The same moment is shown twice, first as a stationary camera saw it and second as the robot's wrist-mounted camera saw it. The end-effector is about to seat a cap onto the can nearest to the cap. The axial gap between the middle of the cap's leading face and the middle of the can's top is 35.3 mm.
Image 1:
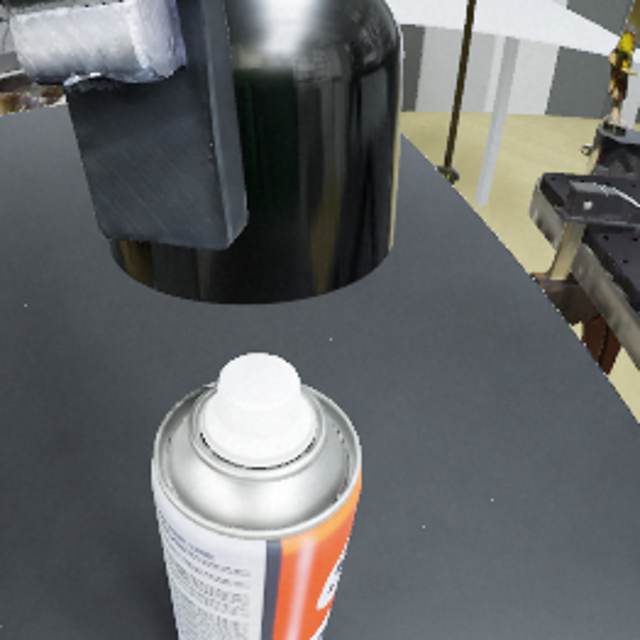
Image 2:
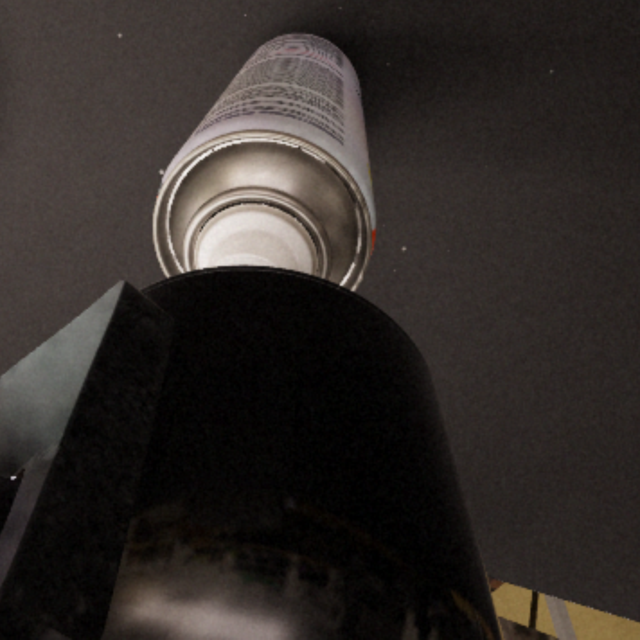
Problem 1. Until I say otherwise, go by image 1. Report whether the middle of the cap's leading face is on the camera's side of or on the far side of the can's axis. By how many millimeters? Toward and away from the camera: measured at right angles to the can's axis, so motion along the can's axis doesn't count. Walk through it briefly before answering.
Image 1: leading end at (250, 225), can at (259, 378)
Image 2: leading end at (251, 426), can at (247, 295)
Let g be the gap along the axis, d the offset away from image 1's camera, and s the offset to the right in image 1
s ≈ -2.0 mm
In image 1 it looks 28.9 mm out along the axis: 0.72 g + 0.7 d + 0.01 s = 28.9
In image 2 it looks 5.5 mm across the axis (right is positive): 0.95 d - 0.31 s = 5.5
Solving: g = 35.2 mm, d = 5.1 mm
Answer: far side, 5.1 mm
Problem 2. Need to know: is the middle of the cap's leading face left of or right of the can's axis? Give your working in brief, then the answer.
Leading end at (250, 225), can at (259, 378)
Gap along the axis ≈ 35.3 mm
Pushed straight on, it lands at (250, 362)
Its miss has a component of 9.3 px left
Scale that way ≈ 4.6 px/mm
Offset = 9.3 / 4.6 = 2.0 mm
Answer: left
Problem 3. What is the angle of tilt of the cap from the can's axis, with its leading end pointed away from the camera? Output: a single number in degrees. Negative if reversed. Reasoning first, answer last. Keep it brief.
Leading end at (250, 225)
30 mm back along its center line: (242, 72)
If it were straight, that would be at (249, 74)
The difference has a component of 2.5 px away from the camera
At about 1.85 px/mm, that's 2.5 / 1.85 = 1.4 mm
Its tail end leans asin(1.4 / 30) = 3° that way, so its leading end points towards the camera
Answer: -3
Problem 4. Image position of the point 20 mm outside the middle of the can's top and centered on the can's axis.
(260, 305)
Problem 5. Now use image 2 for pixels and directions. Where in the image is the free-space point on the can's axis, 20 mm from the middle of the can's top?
(231, 356)
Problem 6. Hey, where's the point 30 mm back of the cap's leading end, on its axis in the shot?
(231, 630)
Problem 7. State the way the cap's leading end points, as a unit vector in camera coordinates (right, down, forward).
[0.04, -0.54, 0.84]
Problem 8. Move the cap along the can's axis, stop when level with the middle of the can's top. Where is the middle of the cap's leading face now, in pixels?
(274, 300)
